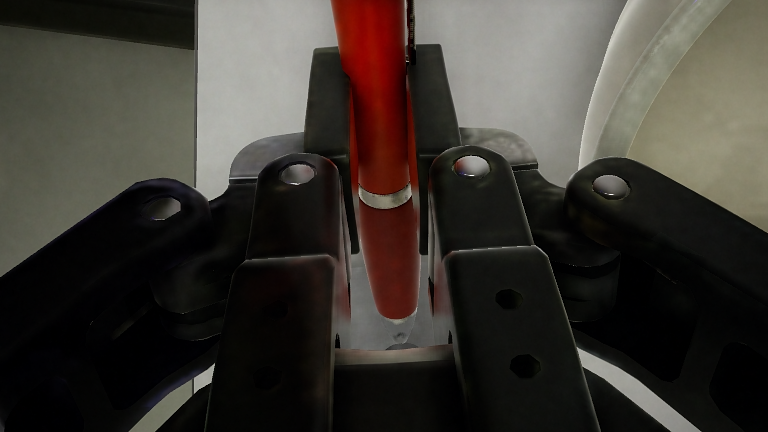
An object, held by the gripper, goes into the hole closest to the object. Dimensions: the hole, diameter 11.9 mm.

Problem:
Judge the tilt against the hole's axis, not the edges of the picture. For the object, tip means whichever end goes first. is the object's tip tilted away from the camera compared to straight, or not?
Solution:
yes
